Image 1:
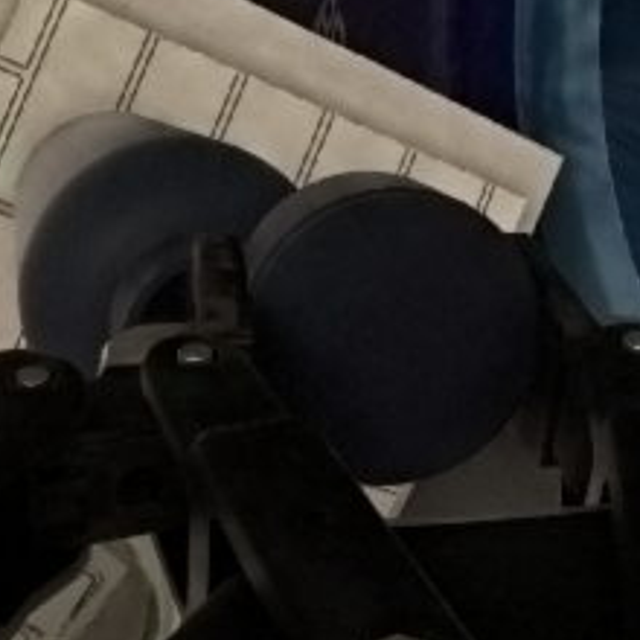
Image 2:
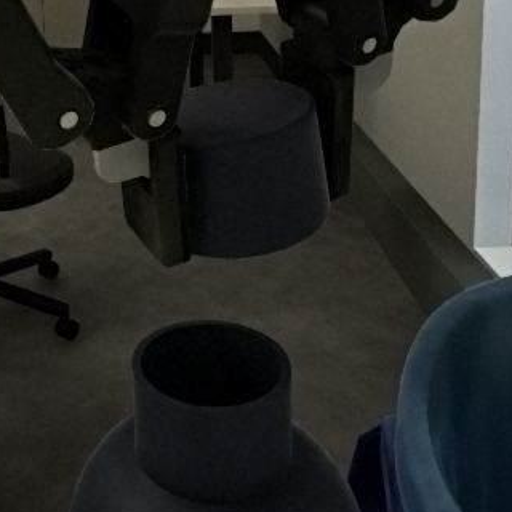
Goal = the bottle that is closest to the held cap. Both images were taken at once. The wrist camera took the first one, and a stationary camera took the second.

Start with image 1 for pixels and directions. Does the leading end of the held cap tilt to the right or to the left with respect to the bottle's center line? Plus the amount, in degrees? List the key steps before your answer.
Leading end at (362,301)
20 mm back along its center line: (384,329)
If it were straight, that would be at (407,329)
The difference has a component of 22.3 px to the left
At about 6.59 px/mm, that's 22.3 / 6.59 = 3.4 mm
Its tail end leans asin(3.4 / 20) = 10° that way, so its leading end points to the right
=> 10 degrees right
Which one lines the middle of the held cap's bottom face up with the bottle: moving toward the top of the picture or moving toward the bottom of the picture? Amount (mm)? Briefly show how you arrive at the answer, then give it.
Leading end at (362,301), bottle at (220,347)
Gap along the axis ≈ 27.4 mm
Pushed straight on, it lands at (315,271)
Its miss has a component of 71.9 px toward the top of the picture
Scale that way ≈ 5.31 px/mm
Offset = 71.9 / 5.31 = 13.5 mm
=> 13.5 mm down
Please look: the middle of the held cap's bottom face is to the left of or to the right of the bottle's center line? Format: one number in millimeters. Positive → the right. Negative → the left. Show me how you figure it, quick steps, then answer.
Leading end at (362,301), bottle at (220,347)
Gap along the axis ≈ 27.4 mm
Pushed straight on, it lands at (315,271)
Its miss has a component of 94.0 px to the right
Scale that way ≈ 5.33 px/mm
Offset = 94.0 / 5.33 = 17.6 mm
=> 17.6
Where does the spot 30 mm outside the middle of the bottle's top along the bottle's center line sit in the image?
(258,394)
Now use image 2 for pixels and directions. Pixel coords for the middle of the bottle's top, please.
(210,361)
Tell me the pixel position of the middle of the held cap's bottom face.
(242,214)
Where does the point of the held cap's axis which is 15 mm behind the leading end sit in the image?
(232,159)
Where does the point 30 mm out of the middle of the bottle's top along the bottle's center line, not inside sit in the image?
(207,240)
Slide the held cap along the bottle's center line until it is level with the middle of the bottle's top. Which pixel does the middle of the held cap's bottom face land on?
(243,316)
